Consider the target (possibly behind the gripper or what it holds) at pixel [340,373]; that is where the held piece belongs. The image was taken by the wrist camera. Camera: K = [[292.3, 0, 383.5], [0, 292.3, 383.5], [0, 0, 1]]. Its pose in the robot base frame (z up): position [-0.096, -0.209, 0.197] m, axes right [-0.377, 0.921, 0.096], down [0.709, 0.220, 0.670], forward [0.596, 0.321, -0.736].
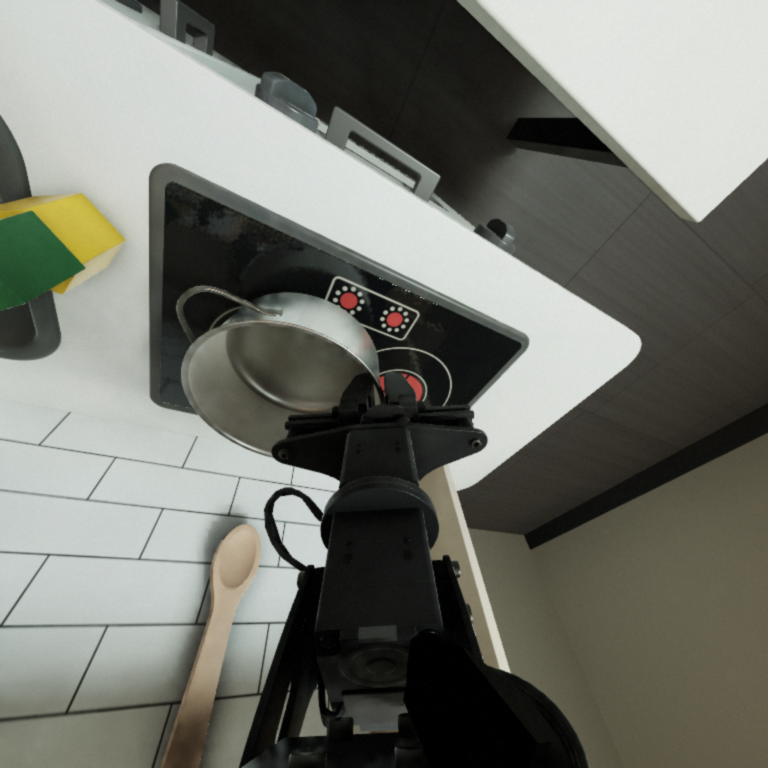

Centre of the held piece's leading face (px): x=306, y=357
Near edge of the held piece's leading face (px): x=308, y=297
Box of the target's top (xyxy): [158, 177, 524, 458]
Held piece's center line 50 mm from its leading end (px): x=288, y=406
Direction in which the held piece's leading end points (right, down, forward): [0.03, -0.67, 0.74]
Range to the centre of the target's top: 25.2 cm
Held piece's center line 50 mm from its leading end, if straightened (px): x=298, y=406
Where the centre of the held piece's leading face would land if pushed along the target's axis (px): x=308, y=346
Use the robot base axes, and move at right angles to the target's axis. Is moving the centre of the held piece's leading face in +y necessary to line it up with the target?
Yes
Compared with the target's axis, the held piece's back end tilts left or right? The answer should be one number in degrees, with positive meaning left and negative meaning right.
7
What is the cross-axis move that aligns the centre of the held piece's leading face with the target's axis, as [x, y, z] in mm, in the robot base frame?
[18.7, 31.5, 0.0]
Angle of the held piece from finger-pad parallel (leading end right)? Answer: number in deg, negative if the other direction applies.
4
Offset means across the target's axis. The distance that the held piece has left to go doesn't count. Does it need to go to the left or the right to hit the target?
right
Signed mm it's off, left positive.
27 mm
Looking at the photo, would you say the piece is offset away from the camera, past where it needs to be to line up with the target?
No
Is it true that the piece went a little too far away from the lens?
No
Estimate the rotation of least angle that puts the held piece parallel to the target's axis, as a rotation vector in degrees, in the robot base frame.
[-7, -3, 0]
